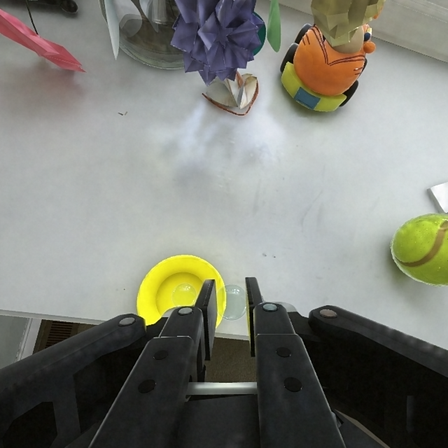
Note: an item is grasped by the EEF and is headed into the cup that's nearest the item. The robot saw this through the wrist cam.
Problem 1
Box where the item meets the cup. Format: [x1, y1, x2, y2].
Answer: [80, 130, 320, 370]
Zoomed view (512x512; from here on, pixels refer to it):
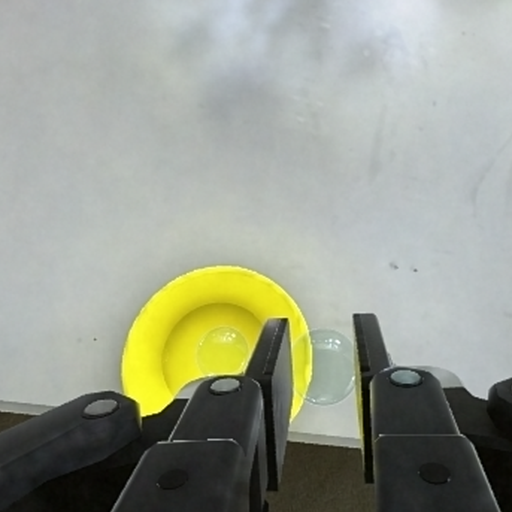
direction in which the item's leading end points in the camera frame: [0.06, 0.16, 0.99]
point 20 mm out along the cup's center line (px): (223, 362)
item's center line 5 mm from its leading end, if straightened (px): (328, 366)

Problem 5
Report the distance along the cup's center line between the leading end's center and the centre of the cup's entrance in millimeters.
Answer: Hard to tell when looking along the axis: about 20 to 37 mm. A side view would settle it.
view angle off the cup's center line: 3°

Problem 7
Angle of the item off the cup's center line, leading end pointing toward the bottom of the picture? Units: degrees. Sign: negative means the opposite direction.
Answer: -7

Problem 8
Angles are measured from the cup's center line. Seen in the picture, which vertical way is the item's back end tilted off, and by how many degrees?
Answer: Down, 7°
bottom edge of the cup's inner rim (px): (216, 457)
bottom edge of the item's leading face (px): (324, 404)
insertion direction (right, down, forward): [-0.20, 0.27, 0.94]
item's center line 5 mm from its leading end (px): (323, 368)
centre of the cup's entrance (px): (220, 359)
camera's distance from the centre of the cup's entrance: 16.2 cm

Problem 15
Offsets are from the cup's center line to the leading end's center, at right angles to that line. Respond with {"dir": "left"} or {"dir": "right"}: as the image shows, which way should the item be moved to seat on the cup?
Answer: {"dir": "left"}

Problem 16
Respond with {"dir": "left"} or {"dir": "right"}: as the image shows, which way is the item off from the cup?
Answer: {"dir": "right"}
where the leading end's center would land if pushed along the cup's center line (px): (301, 360)

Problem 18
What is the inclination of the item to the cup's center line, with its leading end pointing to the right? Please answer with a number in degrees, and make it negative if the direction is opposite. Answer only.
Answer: 15
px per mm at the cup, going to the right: 3.3
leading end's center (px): (323, 365)
